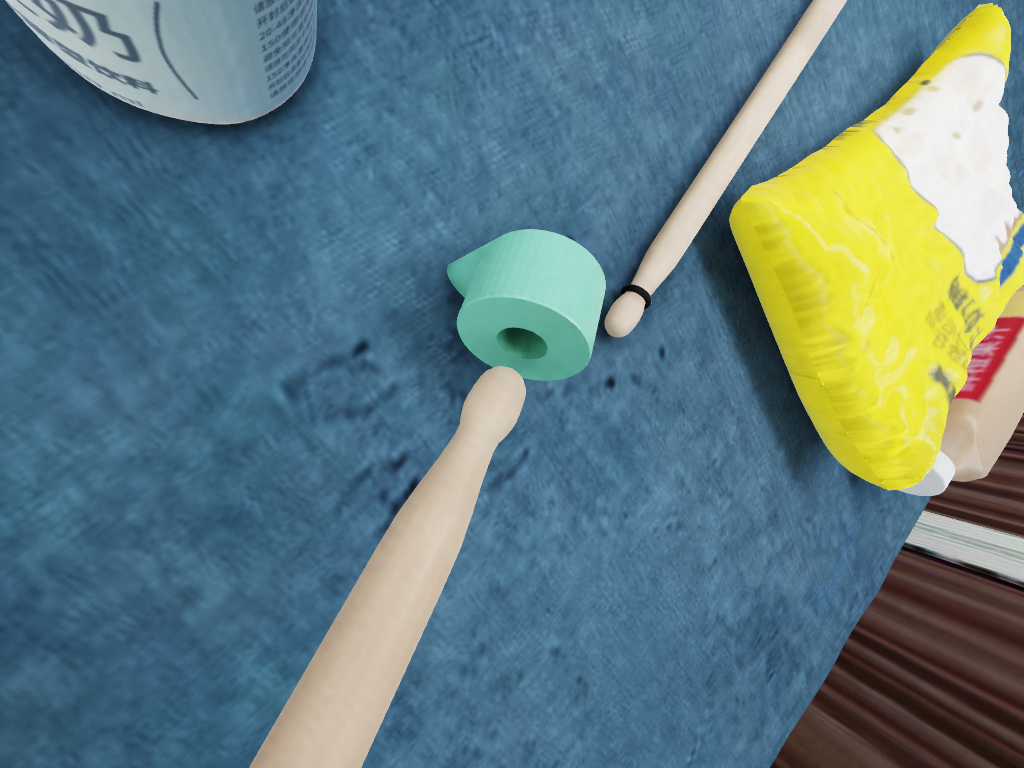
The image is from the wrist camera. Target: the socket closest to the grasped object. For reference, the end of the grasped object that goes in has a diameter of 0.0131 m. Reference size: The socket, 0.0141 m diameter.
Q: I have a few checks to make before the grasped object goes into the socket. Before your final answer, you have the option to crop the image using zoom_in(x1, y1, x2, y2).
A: zoom_in(310, 210, 640, 540)
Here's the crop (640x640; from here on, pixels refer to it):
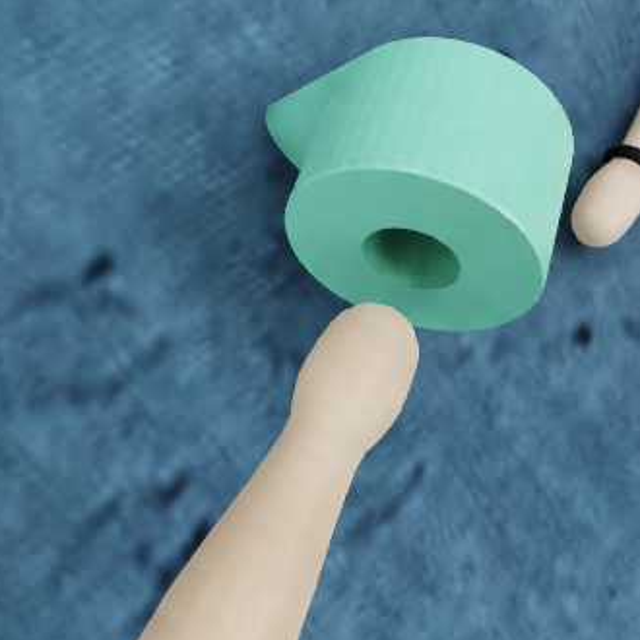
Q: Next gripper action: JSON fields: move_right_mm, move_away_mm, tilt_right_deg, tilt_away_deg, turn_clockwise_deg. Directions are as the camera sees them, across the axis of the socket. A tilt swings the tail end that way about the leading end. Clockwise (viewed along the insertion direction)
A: {"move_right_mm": 0.6, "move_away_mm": 1.6, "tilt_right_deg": 8, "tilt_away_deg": 8, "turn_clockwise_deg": 0}
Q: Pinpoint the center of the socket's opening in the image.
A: [411, 260]
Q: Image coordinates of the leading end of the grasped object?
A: [388, 316]
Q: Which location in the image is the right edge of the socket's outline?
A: [459, 275]
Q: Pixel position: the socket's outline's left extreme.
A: [362, 244]
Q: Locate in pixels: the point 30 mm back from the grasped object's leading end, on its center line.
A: [287, 511]
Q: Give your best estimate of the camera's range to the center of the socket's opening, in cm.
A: 11.4 cm
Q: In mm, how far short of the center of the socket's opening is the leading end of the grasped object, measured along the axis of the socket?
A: 10.6 mm
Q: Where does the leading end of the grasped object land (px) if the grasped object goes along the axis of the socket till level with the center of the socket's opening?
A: [408, 252]
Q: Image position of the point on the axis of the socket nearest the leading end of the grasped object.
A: [390, 323]
